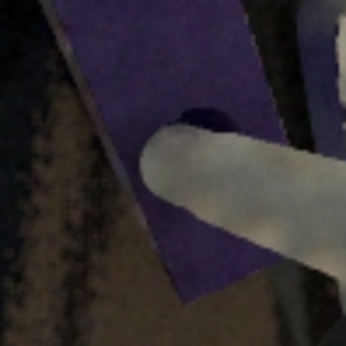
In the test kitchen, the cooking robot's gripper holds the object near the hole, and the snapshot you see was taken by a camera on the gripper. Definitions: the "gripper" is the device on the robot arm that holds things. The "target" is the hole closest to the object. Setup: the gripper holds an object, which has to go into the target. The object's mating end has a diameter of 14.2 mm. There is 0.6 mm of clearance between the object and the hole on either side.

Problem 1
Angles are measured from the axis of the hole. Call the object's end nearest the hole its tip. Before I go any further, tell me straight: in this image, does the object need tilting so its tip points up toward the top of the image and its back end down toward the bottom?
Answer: Yes
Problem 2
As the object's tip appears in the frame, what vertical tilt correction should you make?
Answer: Tip tilted up
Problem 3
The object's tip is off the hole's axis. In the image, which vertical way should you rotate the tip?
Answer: Up
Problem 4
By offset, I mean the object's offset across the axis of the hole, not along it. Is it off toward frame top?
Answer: Yes
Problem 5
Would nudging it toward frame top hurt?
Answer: Yes
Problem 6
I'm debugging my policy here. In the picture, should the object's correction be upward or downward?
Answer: Downward
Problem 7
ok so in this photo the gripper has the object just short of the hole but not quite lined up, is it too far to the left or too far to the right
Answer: too far to the left
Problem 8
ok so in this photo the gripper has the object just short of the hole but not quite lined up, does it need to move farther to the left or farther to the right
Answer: farther to the right
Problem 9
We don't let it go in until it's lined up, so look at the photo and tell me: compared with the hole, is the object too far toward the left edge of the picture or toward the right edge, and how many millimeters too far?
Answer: Toward the left edge, 7.4 mm
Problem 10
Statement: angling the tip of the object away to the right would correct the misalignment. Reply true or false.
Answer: true
